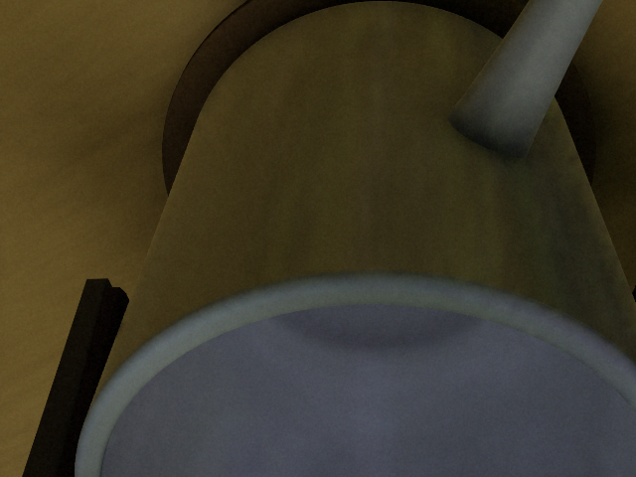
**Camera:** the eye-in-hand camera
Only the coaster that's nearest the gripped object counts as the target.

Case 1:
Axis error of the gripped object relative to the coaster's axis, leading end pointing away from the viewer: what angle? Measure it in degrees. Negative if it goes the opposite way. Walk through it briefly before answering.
If it were straight, the gripped object would be seen about 33° from end-on
It's seen about 27° from end-on
Its tail end leans 33 - 27 = 6° toward the viewer, so its leading end points away from the viewer
=> 6

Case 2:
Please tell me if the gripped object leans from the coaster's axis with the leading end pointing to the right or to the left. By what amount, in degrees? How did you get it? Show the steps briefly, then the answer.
Leading end at (376, 191)
50 mm back along its center line: (376, 326)
If it were straight, that would be at (380, 348)
The difference has a component of 3.8 px to the left
At about 5.81 px/mm, that's 3.8 / 5.81 = 0.7 mm
Its tail end leans asin(0.7 / 50) = 1° that way, so its leading end points to the right
=> right, 1°

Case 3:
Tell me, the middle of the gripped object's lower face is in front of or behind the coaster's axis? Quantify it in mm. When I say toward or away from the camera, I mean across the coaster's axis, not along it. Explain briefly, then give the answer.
Leading end at (376, 191), coaster at (375, 181)
Gap along the axis ≈ 5.5 mm
Pushed straight on, it lands at (376, 178)
Its miss has a component of 3.2 px toward the viewer
Scale that way ≈ 3.62 px/mm
Offset = 3.2 / 3.62 = 0.9 mm
=> in front, 0.9 mm

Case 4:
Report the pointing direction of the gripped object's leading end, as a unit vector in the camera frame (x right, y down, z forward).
[0.07, -0.51, 0.85]

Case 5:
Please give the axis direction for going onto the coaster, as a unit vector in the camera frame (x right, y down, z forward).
[0.05, -0.60, 0.80]
